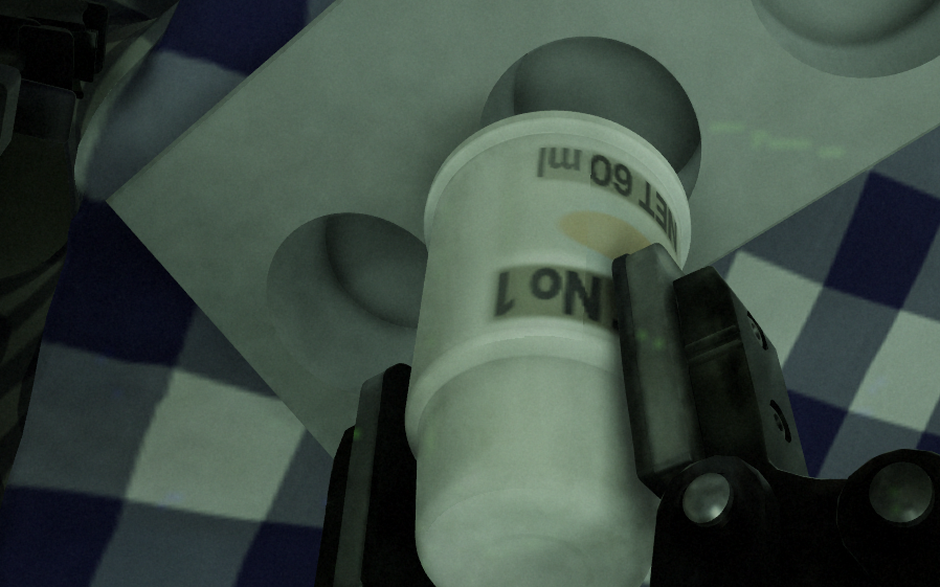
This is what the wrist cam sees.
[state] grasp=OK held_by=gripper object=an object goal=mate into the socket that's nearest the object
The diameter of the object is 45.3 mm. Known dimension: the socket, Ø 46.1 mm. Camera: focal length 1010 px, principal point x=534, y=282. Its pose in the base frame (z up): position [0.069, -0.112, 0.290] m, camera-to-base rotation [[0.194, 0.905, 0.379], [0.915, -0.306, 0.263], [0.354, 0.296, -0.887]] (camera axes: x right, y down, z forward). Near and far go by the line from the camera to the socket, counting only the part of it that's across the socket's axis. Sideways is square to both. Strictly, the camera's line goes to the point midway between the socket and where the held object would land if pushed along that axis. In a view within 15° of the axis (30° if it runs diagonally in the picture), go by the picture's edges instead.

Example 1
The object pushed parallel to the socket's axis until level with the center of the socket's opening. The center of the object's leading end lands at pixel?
x=587, y=163
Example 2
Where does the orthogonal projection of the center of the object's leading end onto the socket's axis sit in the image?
x=557, y=211
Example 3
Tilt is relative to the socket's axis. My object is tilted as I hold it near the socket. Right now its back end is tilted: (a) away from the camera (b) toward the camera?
a
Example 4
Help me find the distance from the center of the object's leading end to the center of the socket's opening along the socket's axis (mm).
37.8 mm
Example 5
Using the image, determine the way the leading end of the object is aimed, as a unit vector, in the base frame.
[-0.24, 0.45, -0.86]
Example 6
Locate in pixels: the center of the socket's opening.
x=587, y=150
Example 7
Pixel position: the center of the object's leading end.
x=557, y=226
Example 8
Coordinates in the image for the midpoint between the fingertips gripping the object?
x=541, y=337
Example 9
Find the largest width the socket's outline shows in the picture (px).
225 px
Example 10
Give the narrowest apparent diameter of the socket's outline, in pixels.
216 px
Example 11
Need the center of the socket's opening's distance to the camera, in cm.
20.9 cm
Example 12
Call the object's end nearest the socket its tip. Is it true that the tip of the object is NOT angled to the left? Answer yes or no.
no
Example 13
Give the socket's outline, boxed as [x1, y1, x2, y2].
[478, 37, 700, 254]
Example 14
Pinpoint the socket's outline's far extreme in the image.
x=542, y=243
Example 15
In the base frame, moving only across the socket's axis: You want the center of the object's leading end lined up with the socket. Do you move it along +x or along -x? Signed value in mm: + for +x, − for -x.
-2.7
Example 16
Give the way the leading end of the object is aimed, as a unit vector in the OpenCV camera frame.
[0.06, -0.61, 0.79]
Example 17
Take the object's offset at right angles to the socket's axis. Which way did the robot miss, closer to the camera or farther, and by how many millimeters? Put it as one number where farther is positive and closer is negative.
+2.5 mm
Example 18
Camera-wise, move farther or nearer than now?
Nearer
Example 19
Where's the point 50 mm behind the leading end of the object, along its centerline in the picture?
x=541, y=439
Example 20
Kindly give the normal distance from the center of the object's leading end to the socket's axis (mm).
2.7 mm
